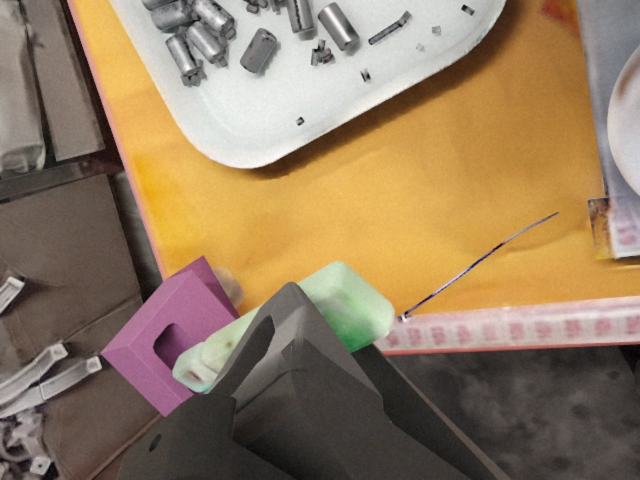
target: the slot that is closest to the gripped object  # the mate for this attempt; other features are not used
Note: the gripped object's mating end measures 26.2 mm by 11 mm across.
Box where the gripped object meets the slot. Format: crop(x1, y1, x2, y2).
crop(110, 150, 440, 480)
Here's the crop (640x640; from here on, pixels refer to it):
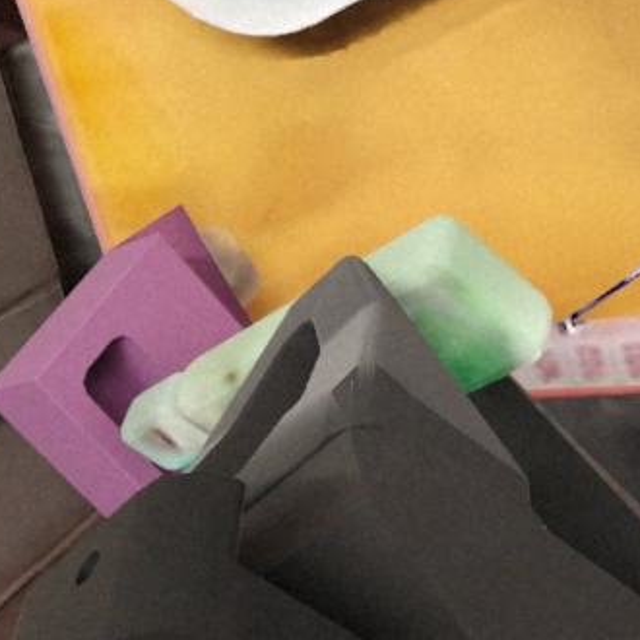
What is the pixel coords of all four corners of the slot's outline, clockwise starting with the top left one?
(122, 327), (219, 432), (179, 491), (75, 384)
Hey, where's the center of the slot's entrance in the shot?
(150, 409)
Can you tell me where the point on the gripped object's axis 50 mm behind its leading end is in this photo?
(347, 360)
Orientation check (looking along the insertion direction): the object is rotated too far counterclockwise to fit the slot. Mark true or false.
True
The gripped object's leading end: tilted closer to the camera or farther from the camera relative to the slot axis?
closer
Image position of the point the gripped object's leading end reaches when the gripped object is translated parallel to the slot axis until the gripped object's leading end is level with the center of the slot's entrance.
(153, 455)
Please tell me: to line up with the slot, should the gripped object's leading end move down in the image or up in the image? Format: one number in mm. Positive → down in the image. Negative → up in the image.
-8.8
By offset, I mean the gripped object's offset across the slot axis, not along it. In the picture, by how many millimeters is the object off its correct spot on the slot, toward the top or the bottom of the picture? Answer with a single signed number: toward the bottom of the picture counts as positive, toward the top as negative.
+8.8 mm
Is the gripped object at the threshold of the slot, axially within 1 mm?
no
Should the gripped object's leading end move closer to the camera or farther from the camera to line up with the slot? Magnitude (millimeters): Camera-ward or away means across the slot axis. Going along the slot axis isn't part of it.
farther, 0.8 mm
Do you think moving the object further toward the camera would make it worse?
Yes
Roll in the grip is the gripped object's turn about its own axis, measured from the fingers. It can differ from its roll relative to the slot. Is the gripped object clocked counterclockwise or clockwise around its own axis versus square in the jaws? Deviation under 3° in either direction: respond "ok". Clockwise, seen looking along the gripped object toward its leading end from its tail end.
ok
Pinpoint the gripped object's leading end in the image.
(174, 452)
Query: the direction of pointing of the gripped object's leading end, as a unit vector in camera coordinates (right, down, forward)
[-0.69, 0.44, 0.58]
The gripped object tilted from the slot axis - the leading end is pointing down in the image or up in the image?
down
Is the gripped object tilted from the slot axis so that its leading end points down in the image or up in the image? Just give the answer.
down
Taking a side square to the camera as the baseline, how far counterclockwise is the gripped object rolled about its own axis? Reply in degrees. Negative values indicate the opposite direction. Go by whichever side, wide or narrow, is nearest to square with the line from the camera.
35
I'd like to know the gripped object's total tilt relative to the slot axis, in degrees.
12°
